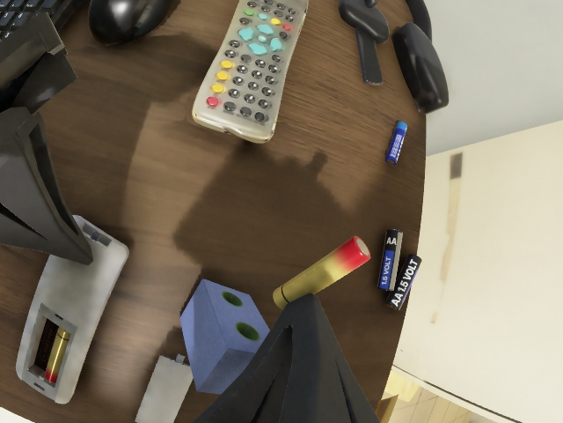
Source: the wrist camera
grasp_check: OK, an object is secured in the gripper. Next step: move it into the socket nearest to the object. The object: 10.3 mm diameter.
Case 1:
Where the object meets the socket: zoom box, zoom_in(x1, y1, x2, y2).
zoom_in(200, 230, 360, 390)
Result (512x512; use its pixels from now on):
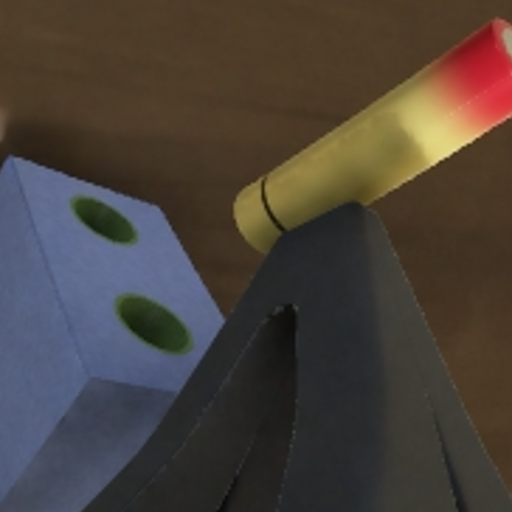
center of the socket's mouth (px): [154, 323]
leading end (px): [256, 225]
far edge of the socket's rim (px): [164, 309]
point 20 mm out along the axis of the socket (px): [226, 219]
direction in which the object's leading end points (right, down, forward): [-0.68, 0.59, 0.45]
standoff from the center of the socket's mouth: 22 mm
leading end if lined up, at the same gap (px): [234, 208]
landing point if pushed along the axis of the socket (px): [174, 340]
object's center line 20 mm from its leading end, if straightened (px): [337, 106]
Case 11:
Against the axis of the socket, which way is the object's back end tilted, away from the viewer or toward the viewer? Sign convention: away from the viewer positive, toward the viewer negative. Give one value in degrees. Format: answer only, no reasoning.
-21
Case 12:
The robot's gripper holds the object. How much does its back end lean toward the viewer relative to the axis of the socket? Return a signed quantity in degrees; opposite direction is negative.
21
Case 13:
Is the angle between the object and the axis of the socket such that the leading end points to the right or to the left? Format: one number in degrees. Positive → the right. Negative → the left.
-18
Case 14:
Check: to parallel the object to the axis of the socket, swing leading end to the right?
yes
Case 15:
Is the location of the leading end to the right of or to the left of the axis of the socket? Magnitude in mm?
4 mm right
